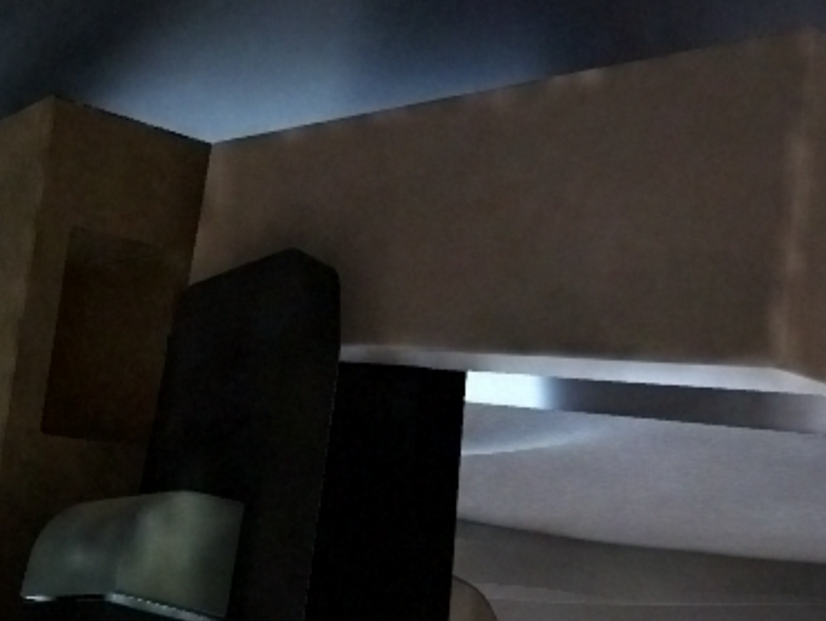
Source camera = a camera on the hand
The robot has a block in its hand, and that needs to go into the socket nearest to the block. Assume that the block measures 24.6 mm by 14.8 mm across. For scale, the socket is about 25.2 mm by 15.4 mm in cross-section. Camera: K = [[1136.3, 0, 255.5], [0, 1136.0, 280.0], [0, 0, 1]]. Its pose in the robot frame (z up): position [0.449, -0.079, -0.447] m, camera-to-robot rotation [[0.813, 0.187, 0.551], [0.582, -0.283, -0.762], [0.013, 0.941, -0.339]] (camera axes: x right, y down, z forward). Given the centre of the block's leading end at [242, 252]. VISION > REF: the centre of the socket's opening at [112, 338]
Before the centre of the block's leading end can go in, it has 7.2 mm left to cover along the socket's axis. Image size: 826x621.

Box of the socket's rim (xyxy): [39, 224, 179, 448]
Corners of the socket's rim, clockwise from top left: [71, 224], [179, 251], [153, 448], [39, 433]
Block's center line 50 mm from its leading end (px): [568, 233]
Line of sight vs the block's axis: 36 degrees
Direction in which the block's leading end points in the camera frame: [-0.60, 0.01, 0.80]
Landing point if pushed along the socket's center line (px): [211, 257]
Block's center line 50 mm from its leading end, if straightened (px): [555, 198]
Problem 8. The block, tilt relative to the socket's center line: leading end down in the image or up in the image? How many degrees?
Up, 4 degrees
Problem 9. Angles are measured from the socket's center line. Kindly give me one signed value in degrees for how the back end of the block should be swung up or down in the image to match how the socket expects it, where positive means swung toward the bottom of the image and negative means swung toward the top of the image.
-4°
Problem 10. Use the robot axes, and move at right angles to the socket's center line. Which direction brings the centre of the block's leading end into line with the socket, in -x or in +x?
-x
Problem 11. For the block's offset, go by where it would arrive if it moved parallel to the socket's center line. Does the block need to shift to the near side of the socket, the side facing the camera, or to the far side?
near
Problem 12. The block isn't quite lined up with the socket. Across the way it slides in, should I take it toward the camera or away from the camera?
toward
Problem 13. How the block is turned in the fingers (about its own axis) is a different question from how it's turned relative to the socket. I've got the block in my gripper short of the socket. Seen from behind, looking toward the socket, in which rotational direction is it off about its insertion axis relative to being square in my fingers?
Counter-clockwise
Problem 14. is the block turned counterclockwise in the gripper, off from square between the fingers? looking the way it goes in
yes
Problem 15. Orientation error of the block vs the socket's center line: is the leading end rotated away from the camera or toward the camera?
Toward
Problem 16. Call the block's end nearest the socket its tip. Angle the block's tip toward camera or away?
away
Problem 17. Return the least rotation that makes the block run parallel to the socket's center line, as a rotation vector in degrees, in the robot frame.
[-3, -1, 2]
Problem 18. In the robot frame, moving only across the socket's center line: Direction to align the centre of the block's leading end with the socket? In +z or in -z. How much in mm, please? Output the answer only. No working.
+z, 12.5 mm
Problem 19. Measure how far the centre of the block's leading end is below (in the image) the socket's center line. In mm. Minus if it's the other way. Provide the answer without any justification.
-8.6
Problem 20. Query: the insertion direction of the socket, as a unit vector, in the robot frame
[0.00, -0.98, -0.21]
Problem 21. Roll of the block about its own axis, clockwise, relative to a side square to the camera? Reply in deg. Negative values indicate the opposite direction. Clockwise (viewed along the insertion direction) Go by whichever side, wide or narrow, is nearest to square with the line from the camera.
15
